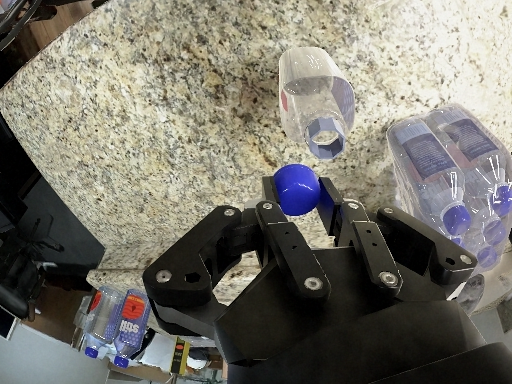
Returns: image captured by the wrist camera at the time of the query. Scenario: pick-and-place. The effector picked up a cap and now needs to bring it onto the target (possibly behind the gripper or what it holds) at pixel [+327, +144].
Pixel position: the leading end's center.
(293, 181)

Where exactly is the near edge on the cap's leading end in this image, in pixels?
(289, 163)

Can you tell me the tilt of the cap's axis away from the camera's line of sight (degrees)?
41.2°

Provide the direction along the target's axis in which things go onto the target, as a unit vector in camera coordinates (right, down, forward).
[0.08, -0.68, 0.73]

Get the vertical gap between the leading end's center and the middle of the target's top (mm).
18 mm

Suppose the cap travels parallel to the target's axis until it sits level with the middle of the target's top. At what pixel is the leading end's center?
(292, 165)

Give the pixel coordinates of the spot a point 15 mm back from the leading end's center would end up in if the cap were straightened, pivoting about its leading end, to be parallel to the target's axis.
(294, 196)

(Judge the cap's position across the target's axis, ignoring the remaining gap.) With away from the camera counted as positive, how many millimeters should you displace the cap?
-13 mm

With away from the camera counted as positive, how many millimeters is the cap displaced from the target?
13 mm
